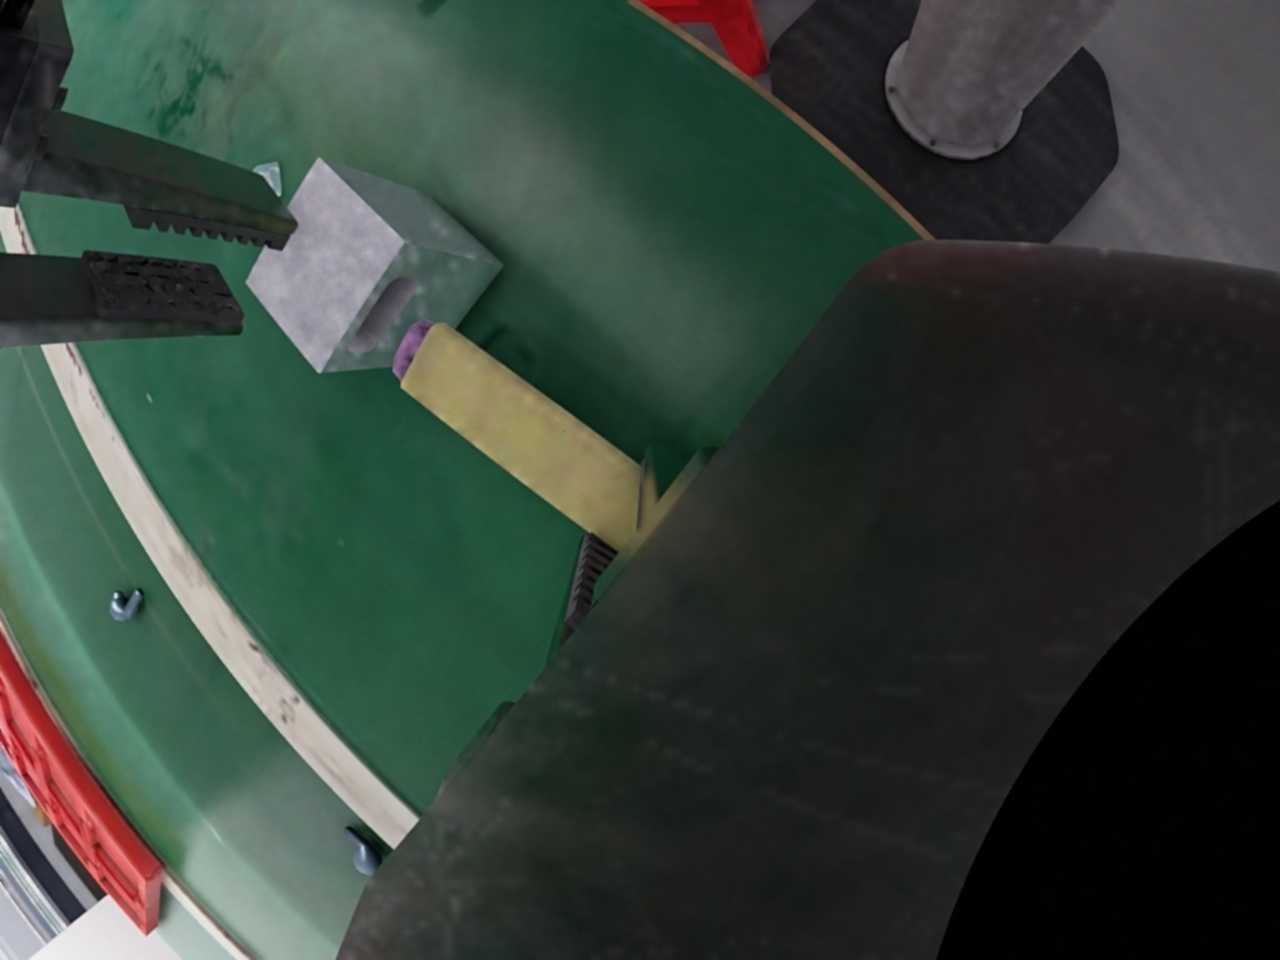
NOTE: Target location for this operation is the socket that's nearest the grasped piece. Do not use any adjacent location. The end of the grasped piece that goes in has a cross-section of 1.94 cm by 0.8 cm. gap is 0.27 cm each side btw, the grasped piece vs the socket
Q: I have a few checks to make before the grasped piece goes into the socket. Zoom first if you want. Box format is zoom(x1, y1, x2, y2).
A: zoom(270, 160, 720, 610)
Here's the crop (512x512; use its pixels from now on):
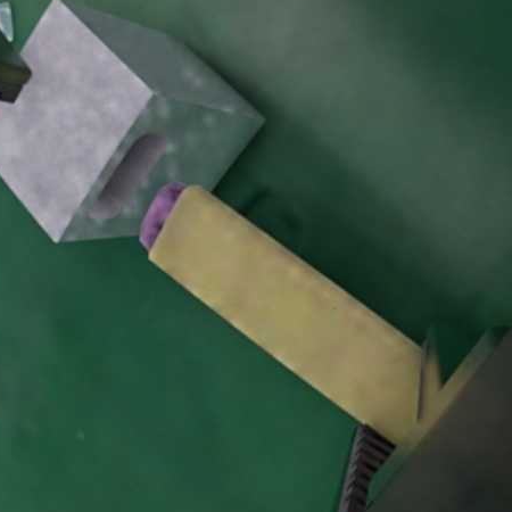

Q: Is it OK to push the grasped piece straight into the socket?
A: Not yet. Swing the grasped piece's back end 8 degrees toward the bottom of the picture, pivoting on its leading end. Then push it straight in.

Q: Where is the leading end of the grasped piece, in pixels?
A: [154, 207]

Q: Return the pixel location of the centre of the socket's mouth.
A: [128, 177]

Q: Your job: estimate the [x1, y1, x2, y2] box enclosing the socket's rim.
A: [89, 133, 168, 219]

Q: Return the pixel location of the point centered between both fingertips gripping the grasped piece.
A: [438, 409]

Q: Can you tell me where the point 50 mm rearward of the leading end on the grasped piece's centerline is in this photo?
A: [331, 341]

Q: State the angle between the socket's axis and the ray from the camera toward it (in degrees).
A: 61 degrees

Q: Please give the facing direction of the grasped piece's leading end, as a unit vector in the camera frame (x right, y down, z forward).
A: [-0.80, -0.59, 0.02]

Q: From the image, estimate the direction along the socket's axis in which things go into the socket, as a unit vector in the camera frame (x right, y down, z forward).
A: [-0.71, -0.70, 0.03]

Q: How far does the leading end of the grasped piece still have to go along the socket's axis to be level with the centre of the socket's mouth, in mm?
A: 11.5 mm

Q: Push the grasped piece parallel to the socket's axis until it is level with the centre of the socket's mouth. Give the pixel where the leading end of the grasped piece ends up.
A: [124, 175]
